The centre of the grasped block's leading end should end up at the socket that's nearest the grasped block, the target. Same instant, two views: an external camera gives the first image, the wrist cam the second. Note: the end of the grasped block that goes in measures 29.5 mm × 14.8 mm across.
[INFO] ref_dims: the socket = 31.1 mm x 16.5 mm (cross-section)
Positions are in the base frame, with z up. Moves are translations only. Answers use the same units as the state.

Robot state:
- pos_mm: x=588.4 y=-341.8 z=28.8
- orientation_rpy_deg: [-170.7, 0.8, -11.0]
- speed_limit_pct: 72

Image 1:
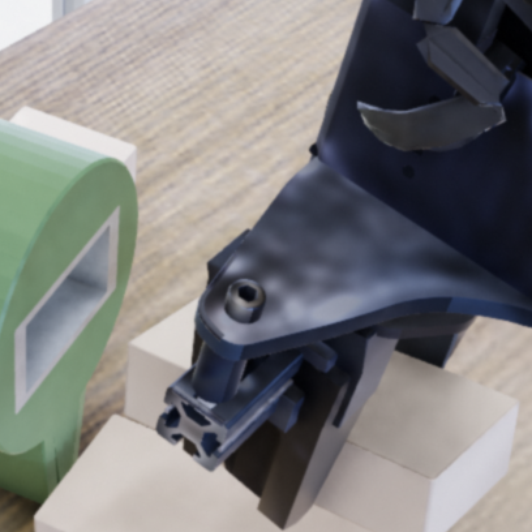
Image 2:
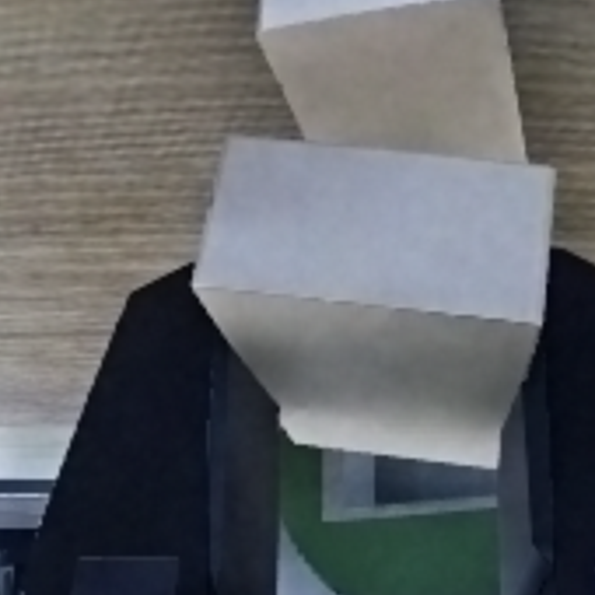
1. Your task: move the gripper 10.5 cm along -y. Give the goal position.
x=588.4 y=-446.8 z=28.8
